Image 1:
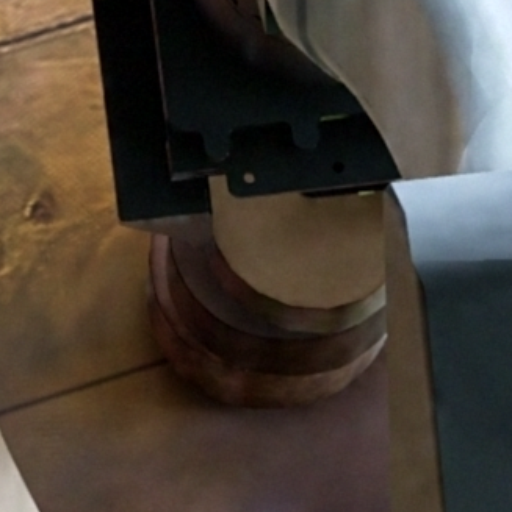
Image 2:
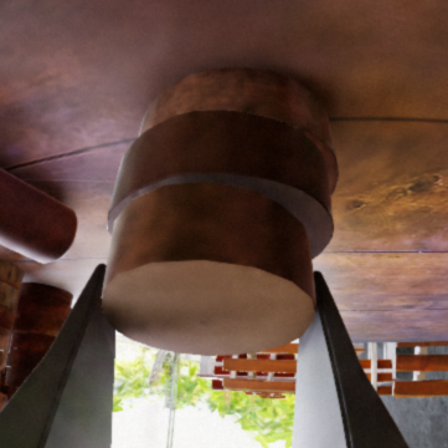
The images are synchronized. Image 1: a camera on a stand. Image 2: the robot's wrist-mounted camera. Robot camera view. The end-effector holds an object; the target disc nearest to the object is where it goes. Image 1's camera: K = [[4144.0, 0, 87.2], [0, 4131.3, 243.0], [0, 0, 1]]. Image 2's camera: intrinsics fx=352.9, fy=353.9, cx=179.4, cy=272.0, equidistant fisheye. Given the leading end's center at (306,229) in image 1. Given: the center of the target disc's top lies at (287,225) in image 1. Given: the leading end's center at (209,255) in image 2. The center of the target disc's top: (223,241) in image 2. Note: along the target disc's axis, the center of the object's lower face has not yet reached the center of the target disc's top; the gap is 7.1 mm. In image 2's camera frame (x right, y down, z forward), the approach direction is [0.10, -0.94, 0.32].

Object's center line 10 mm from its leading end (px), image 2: (207,290)
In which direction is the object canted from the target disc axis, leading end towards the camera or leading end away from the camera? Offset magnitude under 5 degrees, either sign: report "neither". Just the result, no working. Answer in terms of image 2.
Away
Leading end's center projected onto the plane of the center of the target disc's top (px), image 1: (304,244)
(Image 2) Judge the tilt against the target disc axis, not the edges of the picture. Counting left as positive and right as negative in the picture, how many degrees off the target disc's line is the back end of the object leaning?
-2°
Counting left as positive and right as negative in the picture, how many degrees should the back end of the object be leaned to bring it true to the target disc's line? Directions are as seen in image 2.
2°
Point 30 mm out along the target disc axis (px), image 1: (294,159)
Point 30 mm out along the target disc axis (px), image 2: (215,347)
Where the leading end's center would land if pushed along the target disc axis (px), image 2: (211,231)
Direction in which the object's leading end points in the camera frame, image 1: [0.00, 0.37, 0.93]
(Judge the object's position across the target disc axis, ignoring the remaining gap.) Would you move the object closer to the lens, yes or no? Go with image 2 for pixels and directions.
No
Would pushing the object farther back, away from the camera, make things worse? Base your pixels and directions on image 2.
No
